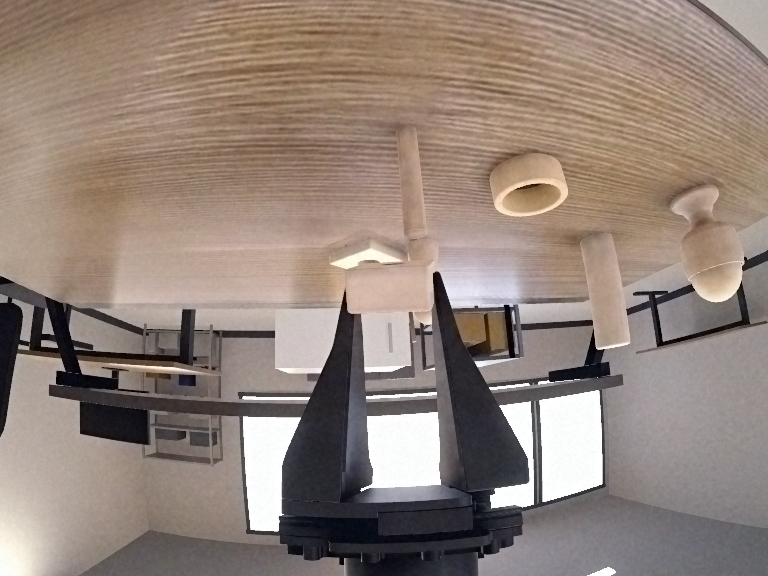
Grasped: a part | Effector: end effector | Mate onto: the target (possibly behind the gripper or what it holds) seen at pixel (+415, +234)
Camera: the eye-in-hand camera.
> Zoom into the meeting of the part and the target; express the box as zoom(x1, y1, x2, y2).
zoom(300, 180, 440, 320)
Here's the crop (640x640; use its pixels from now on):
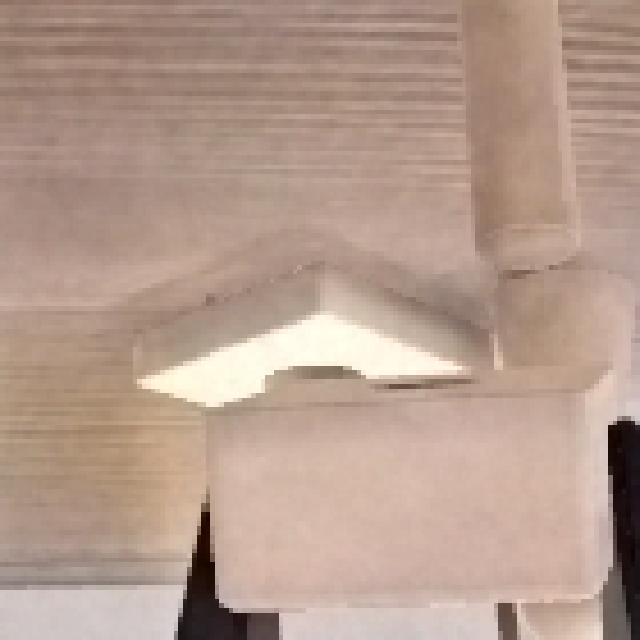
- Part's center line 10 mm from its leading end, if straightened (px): [428, 502]
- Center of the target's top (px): [528, 250]
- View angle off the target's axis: 66°
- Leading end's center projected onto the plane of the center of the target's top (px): [416, 280]

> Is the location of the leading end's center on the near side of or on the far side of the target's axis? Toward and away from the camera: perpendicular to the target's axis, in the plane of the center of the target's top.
Far side

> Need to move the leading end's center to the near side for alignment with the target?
Yes
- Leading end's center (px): [422, 384]

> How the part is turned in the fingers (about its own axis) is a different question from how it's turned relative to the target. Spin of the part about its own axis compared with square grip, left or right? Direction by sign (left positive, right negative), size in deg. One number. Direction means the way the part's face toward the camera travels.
9

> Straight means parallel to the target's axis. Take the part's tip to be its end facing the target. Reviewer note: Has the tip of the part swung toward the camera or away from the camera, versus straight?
The tip has swung 23° toward the camera.

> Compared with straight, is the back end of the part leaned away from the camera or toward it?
Away from the camera
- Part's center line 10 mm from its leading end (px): [430, 505]
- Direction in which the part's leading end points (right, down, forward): [-0.07, -0.99, -0.13]
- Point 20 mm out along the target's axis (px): [547, 487]
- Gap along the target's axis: 9.3 mm
